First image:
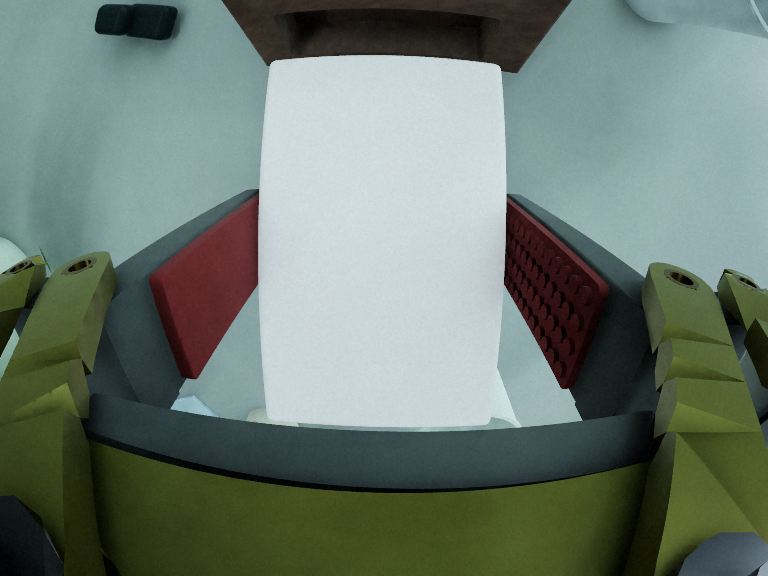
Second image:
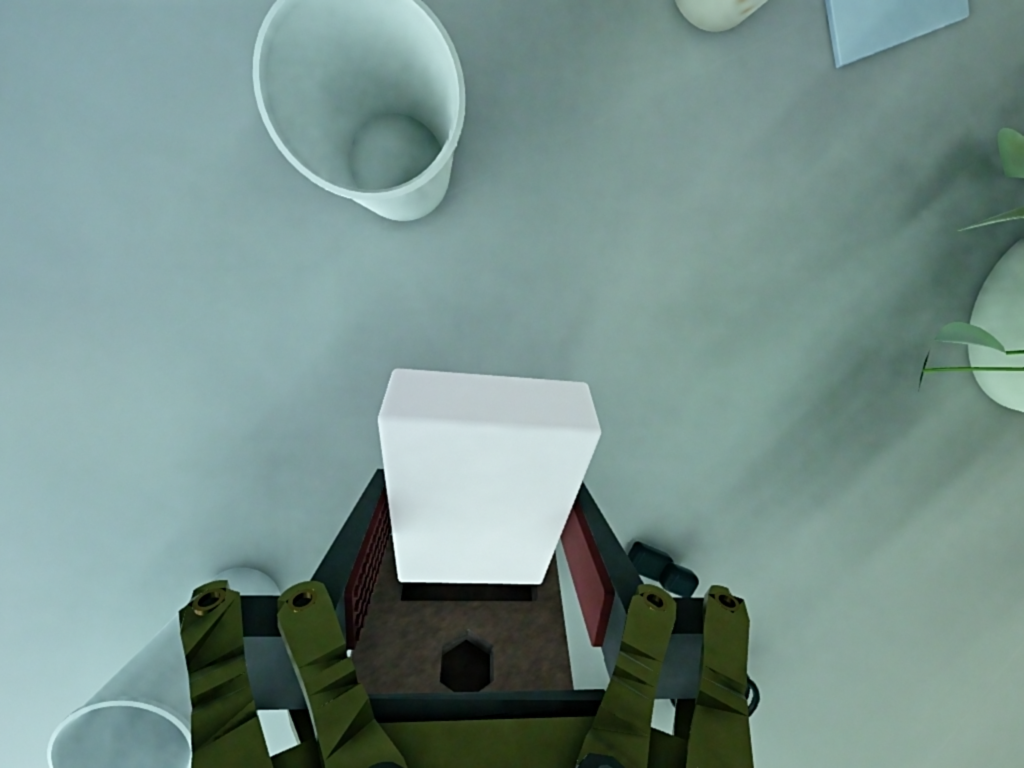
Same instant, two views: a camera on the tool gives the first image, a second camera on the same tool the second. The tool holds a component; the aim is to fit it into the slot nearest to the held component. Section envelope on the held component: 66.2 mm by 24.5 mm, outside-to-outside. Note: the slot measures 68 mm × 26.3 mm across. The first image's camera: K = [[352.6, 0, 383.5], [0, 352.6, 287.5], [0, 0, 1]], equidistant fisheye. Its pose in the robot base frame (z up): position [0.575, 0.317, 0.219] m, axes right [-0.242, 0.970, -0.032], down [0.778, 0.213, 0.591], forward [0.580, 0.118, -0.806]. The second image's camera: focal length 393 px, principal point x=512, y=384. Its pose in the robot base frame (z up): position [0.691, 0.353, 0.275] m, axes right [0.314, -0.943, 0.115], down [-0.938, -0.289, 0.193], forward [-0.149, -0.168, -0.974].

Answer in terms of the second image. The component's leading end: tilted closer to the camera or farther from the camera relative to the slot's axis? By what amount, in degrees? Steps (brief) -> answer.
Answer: Leading end at x=472, y=558
50 mm back along its center line: x=480, y=498
If it were straight, that would be at x=481, y=500
The difference has a component of 1.6 px farther from the camera
At about 2.19 px/mm, that's 1.6 / 2.19 = 0.7 mm
Its back end leans asin(0.7 / 50) = 1° that way, so its leading end points closer to the camera
So: 1° closer
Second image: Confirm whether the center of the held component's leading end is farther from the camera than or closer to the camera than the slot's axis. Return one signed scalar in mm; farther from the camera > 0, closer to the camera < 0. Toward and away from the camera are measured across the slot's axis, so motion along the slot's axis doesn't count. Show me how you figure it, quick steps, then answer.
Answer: The second image: leading end at x=472, y=558, slot at x=470, y=573
The first image: leading end at x=385, y=72, slot at x=386, y=32
Let g be the gap along the axis, d the offset away from the second image's camera, and s the offset to the right in the second image
s ≈ -0.2 mm
In the second image it looks 6.6 mm out along the axis: 0.4 g + 0.92 d = 6.6
In the first image it looks 13.0 mm out along the axis: 0.81 g + 0.58 d - 0.06 s = 13.0
Solving: g = 15.8 mm, d = 0.3 mm
So: 0.3
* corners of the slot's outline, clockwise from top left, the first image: x=271, y=15, x=501, y=19, x=481, y=59, x=292, y=55
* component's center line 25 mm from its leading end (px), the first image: x=383, y=146
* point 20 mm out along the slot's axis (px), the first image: x=384, y=83
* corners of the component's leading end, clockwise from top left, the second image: x=406, y=532, x=537, y=536, x=541, y=585, x=397, y=583
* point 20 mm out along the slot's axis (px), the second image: x=473, y=554
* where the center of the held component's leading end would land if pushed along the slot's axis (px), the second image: x=470, y=572
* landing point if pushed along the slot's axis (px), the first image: x=386, y=33
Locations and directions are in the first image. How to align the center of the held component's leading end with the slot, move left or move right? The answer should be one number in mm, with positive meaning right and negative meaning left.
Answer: -0.1
